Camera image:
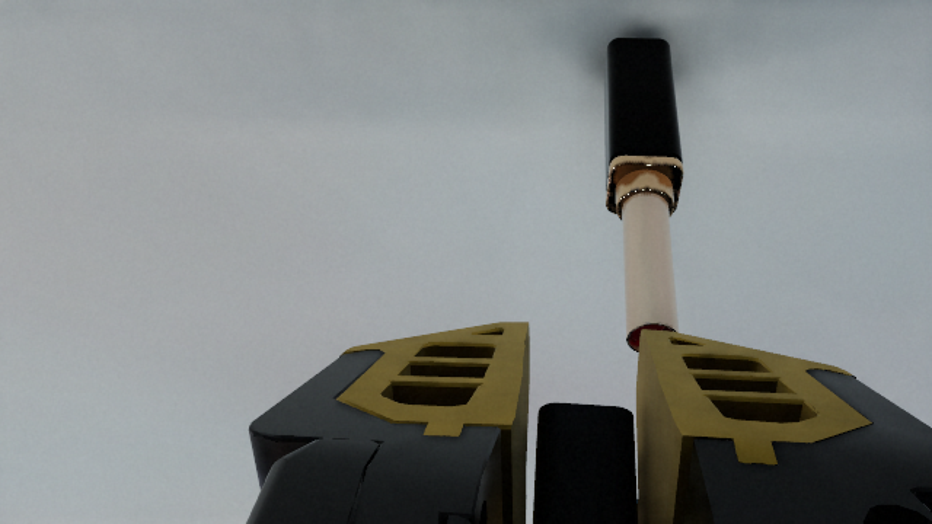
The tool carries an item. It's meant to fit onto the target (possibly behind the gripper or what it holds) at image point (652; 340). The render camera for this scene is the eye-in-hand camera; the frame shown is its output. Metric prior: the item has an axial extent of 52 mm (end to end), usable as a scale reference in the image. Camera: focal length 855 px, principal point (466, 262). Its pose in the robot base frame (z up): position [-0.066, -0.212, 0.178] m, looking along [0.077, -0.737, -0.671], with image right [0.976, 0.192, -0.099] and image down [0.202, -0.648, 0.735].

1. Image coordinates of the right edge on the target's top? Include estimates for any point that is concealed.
(680, 339)
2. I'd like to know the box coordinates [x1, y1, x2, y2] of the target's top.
[625, 323, 680, 355]
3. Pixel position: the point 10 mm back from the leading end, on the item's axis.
(583, 487)
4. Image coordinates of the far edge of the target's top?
(652, 355)
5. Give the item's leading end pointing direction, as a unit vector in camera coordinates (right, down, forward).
[0.10, -0.73, 0.67]
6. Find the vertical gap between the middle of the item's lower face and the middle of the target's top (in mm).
19.9
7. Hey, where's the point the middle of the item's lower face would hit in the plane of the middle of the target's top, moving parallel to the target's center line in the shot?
(584, 331)
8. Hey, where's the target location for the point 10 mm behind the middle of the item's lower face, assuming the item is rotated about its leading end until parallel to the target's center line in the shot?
(583, 487)
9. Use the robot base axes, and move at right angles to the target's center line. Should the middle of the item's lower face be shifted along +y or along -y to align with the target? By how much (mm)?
1.5 mm +y
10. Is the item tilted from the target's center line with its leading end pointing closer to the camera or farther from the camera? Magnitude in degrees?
0.1° farther
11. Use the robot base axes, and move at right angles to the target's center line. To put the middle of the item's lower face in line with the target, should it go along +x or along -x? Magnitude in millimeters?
12.0 mm +x
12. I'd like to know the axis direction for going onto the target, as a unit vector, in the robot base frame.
[0.00, 0.00, -1.00]
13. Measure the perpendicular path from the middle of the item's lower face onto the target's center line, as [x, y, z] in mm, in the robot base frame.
[12.0, 1.5, 0.0]
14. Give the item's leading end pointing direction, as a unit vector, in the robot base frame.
[0.00, 0.00, -1.00]
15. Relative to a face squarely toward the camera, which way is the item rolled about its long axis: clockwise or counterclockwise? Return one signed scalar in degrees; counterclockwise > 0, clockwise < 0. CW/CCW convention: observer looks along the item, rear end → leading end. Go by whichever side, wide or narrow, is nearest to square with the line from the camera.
-3.9
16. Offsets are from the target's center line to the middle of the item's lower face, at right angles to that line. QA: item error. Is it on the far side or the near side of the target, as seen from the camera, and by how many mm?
Near side, 2.6 mm
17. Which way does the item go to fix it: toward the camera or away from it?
Away from the camera, 2.6 mm.
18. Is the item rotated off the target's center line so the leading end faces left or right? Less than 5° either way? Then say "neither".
neither
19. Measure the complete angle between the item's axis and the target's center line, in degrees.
0.2
